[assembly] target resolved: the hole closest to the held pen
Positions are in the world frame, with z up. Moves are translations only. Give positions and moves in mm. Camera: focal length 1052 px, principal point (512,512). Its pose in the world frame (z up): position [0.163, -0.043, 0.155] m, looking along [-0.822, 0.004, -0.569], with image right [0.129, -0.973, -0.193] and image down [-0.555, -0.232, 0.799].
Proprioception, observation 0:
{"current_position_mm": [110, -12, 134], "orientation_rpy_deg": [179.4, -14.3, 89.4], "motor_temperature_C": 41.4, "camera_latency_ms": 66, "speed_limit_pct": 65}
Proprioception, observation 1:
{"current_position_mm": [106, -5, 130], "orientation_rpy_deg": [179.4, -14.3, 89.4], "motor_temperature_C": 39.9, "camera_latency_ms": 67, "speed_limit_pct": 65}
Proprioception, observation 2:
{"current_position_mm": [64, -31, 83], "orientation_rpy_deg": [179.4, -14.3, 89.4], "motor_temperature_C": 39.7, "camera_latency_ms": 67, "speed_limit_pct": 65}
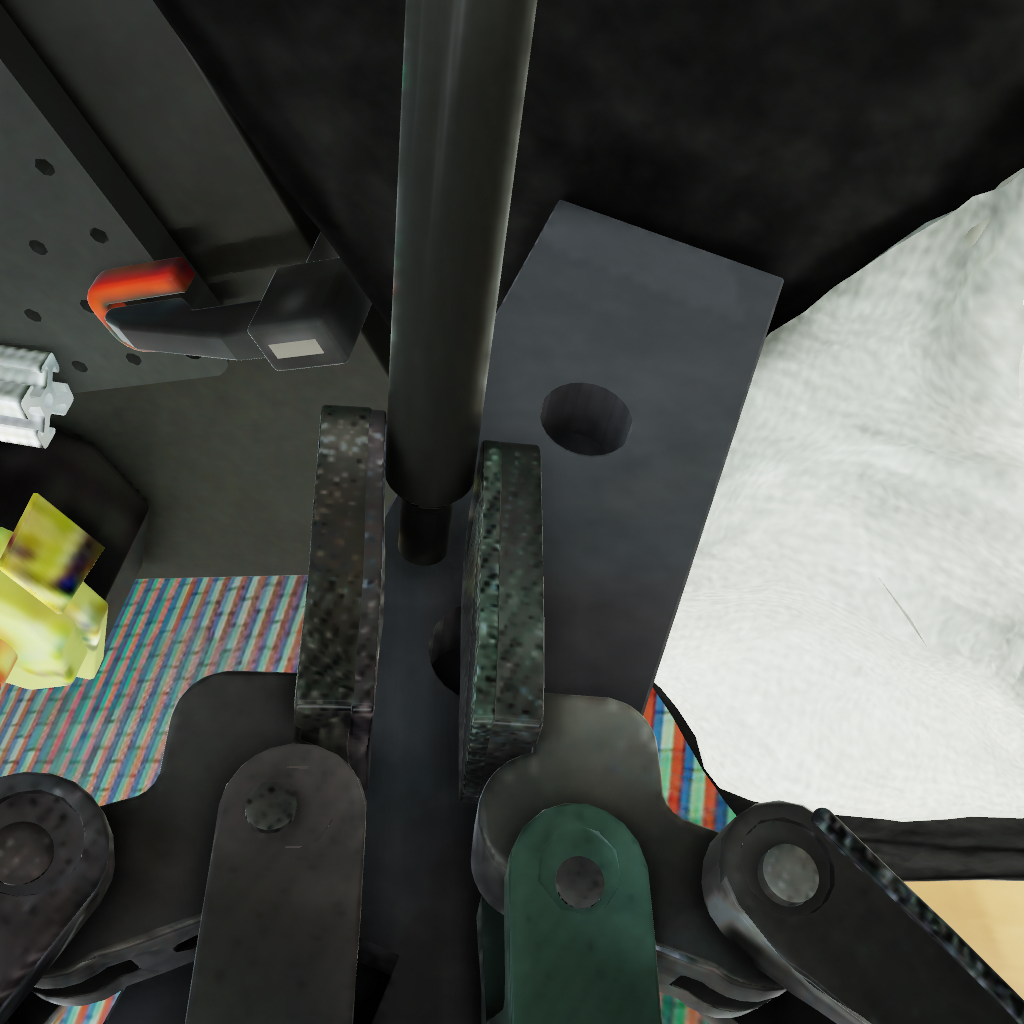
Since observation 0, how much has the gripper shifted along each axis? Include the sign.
[-46, -19, -51]
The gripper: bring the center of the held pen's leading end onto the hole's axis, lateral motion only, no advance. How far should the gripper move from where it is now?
[0, -10, 5]
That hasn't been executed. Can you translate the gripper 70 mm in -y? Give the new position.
[64, -101, 83]
